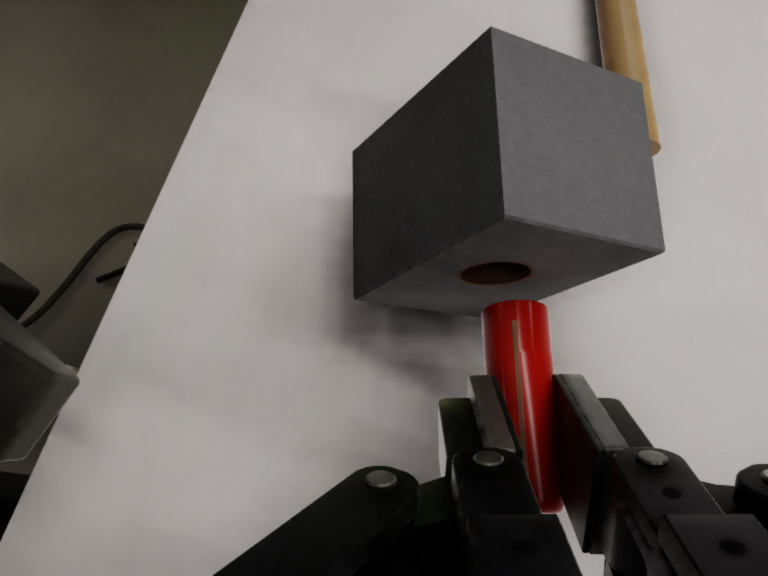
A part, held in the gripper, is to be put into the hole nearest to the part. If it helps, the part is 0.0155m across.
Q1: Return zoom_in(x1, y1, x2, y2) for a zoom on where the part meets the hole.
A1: zoom_in(330, 190, 650, 510)
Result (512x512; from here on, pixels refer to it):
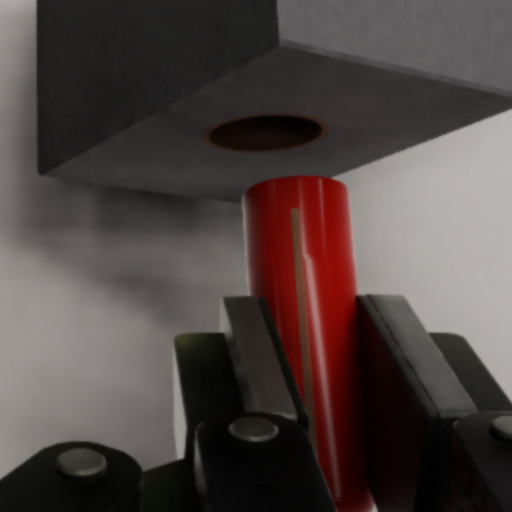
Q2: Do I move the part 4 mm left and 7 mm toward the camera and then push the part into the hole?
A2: Not yet. Tilt the part's tail end 3.8° away from the camera, pivoting on its leading end. Then make that move, and guide it straight in.
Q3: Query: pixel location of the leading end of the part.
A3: x=295, y=192
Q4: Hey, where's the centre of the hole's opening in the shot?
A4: x=265, y=134
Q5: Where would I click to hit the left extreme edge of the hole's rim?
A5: x=208, y=138
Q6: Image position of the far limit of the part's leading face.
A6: x=295, y=209
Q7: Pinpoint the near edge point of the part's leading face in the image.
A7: x=294, y=174
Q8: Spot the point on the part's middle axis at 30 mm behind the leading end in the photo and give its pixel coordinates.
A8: x=310, y=398
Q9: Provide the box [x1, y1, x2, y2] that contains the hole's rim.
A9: [209, 115, 322, 151]
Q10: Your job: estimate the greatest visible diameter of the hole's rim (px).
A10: 114 px
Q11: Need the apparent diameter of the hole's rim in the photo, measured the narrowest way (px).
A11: 35 px
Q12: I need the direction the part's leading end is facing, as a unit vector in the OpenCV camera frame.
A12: [-0.01, -0.93, 0.36]
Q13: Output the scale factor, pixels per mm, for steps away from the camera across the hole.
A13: 2.2
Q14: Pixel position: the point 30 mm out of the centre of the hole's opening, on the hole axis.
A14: x=279, y=343
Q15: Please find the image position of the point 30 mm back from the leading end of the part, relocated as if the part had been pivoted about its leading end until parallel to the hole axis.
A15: x=310, y=400
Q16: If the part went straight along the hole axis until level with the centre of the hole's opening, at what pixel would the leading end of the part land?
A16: x=291, y=147
